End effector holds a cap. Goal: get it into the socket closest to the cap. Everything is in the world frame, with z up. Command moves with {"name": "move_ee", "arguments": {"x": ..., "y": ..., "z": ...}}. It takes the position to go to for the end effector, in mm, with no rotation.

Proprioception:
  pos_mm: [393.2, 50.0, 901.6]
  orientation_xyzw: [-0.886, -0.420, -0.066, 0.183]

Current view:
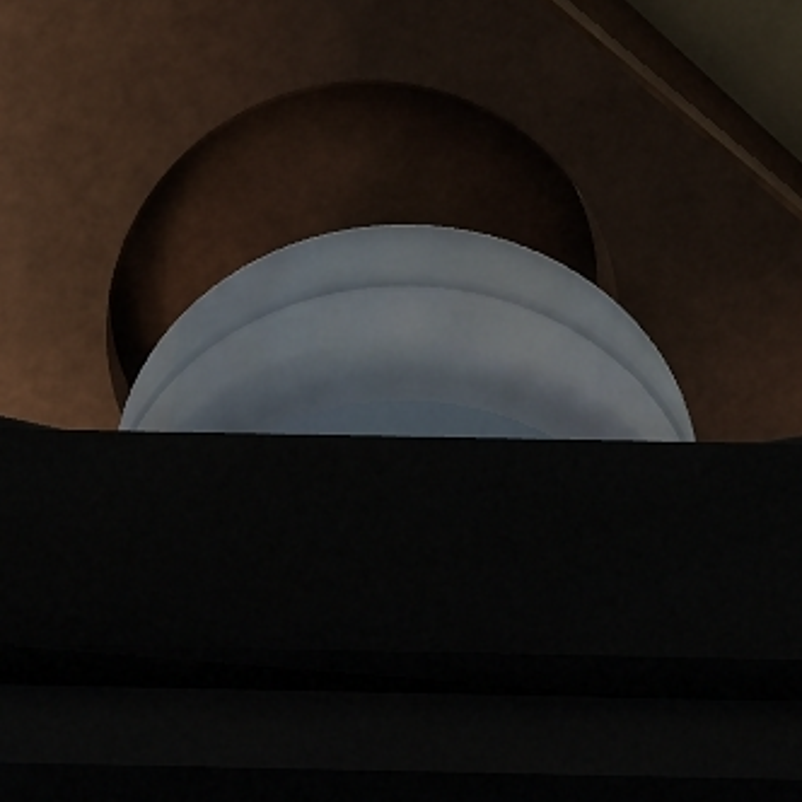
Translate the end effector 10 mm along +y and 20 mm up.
{"name": "move_ee", "arguments": {"x": 393.2, "y": 60.0, "z": 921.6}}
